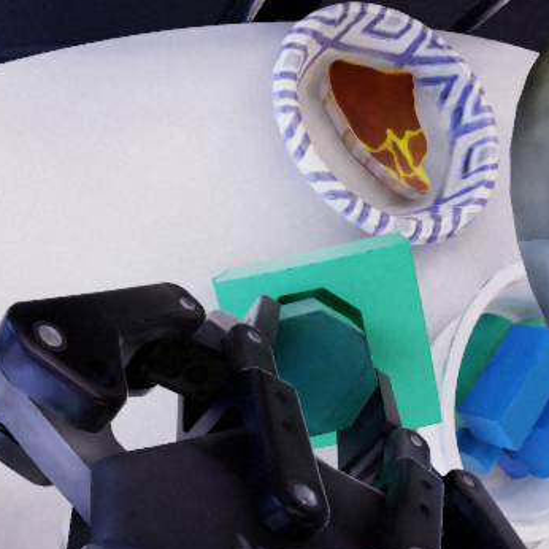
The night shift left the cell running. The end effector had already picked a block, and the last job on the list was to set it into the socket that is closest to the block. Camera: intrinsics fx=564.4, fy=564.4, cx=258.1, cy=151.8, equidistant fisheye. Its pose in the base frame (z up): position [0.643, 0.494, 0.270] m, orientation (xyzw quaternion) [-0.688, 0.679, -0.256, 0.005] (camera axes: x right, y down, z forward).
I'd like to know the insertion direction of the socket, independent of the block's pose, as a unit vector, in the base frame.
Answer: [0.31, -0.47, -0.83]

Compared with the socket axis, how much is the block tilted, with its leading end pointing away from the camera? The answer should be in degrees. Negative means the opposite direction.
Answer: 8

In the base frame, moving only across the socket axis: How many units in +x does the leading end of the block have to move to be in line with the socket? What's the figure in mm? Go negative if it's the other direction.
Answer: 1.8

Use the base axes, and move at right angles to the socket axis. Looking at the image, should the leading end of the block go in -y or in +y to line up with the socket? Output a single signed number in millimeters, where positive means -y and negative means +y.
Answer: 2.5

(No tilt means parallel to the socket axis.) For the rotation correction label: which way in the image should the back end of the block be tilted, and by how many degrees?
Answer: Left, 6°

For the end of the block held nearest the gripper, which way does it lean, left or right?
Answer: right

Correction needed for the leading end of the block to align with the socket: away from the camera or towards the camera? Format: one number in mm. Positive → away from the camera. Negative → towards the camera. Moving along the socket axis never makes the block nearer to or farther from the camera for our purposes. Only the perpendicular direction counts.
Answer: -2.7

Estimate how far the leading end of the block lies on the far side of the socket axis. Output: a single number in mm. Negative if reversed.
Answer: 2.7

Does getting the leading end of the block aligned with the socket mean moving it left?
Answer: No

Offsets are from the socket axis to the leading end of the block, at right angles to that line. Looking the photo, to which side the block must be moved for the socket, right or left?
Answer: Right

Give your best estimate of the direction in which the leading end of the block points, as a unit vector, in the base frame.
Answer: [0.20, -0.37, -0.91]

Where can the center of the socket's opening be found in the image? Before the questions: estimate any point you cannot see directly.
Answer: [312, 342]

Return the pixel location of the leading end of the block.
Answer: [303, 352]

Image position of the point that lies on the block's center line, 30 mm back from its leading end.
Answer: [308, 370]

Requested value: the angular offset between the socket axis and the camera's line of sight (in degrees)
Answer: 17 degrees

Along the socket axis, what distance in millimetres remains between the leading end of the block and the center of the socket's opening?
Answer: 6.1 mm

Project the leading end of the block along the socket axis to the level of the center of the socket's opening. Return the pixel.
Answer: [304, 348]
